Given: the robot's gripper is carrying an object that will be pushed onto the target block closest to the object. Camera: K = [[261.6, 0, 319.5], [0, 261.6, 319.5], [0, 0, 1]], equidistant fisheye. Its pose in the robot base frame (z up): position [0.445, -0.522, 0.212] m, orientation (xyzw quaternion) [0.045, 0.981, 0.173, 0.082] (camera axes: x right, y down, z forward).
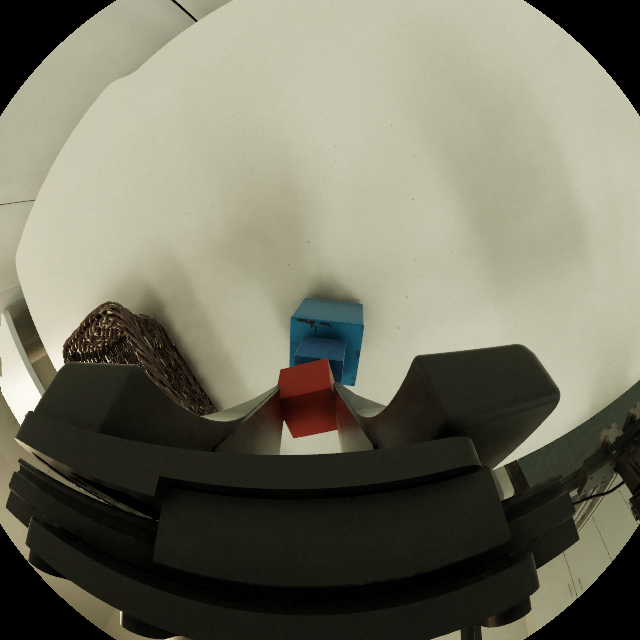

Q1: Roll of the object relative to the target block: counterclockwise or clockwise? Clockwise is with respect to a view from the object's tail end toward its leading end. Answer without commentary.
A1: counterclockwise

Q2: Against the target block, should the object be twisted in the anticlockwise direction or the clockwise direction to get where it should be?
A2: clockwise

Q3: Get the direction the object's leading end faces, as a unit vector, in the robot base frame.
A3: [0.17, -0.04, -0.98]

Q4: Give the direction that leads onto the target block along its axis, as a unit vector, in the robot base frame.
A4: [0.00, 0.00, -1.00]

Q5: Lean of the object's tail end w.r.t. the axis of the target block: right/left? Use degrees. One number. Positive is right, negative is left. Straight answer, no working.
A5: 10

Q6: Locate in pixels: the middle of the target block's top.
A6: [317, 379]

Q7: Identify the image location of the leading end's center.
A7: [310, 383]

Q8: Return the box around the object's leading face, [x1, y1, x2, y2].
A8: [279, 357, 339, 406]

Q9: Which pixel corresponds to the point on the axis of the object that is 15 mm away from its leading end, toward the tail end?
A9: [310, 399]

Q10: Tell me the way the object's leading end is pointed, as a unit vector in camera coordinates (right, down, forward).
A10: [-0.03, -0.36, 0.93]

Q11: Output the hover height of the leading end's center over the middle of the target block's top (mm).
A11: 5

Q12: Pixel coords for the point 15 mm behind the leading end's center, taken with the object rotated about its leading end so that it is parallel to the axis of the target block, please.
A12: [305, 398]

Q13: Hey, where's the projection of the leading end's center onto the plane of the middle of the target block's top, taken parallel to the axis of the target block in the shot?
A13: [311, 378]
